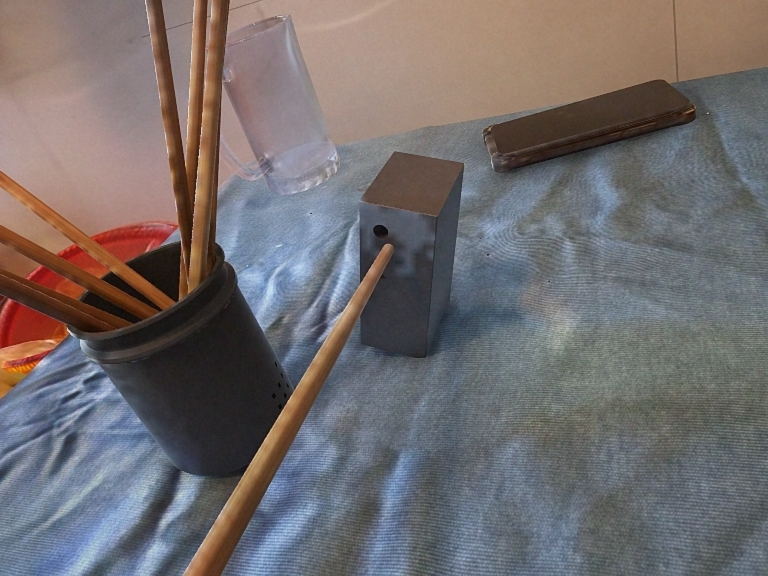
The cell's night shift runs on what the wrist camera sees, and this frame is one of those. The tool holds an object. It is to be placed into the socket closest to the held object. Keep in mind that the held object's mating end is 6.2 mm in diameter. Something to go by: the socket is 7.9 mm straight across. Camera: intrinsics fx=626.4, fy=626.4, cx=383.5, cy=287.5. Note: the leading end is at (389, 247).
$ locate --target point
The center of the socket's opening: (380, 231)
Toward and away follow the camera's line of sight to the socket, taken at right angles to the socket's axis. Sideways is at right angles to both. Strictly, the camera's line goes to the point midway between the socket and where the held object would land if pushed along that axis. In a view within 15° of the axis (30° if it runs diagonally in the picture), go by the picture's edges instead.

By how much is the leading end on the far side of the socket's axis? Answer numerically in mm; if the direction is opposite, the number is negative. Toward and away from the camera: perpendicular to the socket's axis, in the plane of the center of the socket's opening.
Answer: 4.1

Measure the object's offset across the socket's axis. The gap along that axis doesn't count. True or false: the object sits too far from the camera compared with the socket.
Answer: True

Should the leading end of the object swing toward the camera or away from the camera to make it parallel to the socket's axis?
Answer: Toward

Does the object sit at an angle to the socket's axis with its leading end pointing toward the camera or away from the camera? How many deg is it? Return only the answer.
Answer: Away, 12°
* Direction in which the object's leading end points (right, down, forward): [0.23, -0.45, 0.86]
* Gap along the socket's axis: 2.6 mm
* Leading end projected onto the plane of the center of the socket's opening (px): (390, 245)
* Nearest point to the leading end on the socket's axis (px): (379, 234)
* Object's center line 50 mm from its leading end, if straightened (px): (353, 309)
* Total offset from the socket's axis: 8.9 mm
